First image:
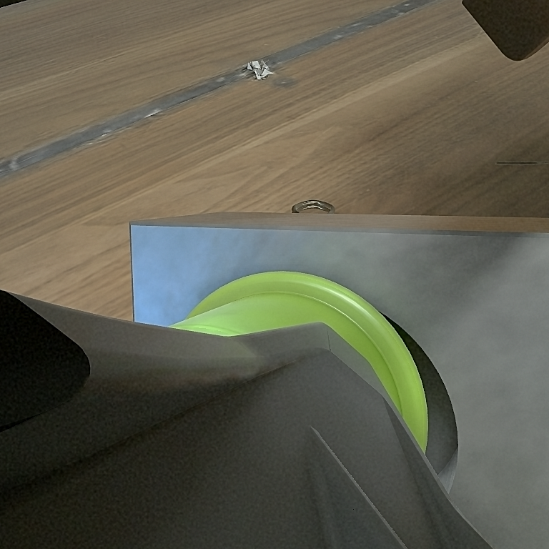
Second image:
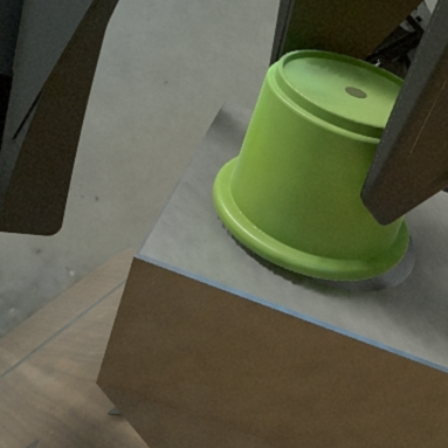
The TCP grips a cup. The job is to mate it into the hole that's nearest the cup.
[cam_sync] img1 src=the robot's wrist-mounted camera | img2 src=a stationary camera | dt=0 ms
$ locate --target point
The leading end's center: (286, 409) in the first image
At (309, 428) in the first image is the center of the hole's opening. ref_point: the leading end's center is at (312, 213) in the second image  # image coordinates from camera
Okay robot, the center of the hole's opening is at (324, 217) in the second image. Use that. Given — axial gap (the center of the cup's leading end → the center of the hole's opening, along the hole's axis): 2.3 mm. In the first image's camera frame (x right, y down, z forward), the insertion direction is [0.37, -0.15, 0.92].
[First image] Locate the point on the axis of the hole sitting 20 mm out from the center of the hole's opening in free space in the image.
(268, 479)

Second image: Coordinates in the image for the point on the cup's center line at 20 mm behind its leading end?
(336, 145)

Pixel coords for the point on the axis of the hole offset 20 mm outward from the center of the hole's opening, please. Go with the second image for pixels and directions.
(356, 155)

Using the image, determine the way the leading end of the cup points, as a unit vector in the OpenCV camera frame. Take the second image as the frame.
[-0.31, 0.78, 0.54]

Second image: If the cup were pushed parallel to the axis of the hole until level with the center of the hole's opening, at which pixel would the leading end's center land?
(308, 219)

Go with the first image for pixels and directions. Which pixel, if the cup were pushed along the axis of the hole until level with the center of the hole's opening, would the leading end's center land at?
(290, 404)

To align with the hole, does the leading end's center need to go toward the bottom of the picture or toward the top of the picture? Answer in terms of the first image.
Down

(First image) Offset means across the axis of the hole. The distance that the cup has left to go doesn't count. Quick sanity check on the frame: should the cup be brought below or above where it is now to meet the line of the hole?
Below

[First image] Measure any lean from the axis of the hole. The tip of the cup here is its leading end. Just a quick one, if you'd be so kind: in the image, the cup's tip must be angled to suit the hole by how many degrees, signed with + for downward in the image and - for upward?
-5°

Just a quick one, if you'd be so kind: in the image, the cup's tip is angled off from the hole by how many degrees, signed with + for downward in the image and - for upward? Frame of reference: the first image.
+5°

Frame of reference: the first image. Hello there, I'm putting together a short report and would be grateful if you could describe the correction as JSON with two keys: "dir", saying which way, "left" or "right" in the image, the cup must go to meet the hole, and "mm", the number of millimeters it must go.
{"dir": "right", "mm": 4}

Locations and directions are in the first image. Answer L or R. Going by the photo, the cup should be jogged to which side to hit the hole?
R

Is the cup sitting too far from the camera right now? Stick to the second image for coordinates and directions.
No
